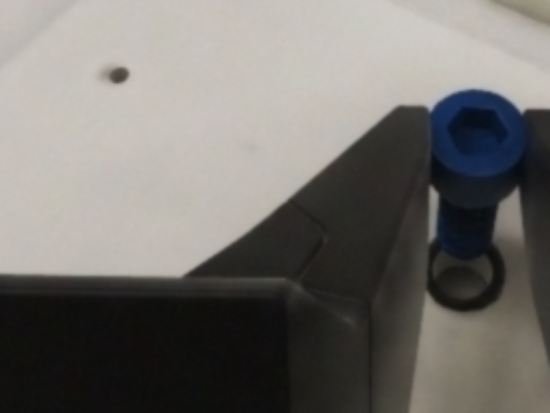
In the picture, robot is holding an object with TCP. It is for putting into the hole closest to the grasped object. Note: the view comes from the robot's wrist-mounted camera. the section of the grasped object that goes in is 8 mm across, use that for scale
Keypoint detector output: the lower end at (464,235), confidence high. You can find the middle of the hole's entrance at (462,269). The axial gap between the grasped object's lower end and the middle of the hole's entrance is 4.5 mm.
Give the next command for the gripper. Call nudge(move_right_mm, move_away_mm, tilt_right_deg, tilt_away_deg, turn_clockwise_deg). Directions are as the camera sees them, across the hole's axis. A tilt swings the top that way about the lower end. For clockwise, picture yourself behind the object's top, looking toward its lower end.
nudge(0.2, -3.1, -1, 0, 0)

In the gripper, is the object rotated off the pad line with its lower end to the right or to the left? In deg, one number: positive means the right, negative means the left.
0
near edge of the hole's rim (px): (459,299)
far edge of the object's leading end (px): (466,209)
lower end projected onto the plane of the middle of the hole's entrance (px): (462,249)
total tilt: 1°
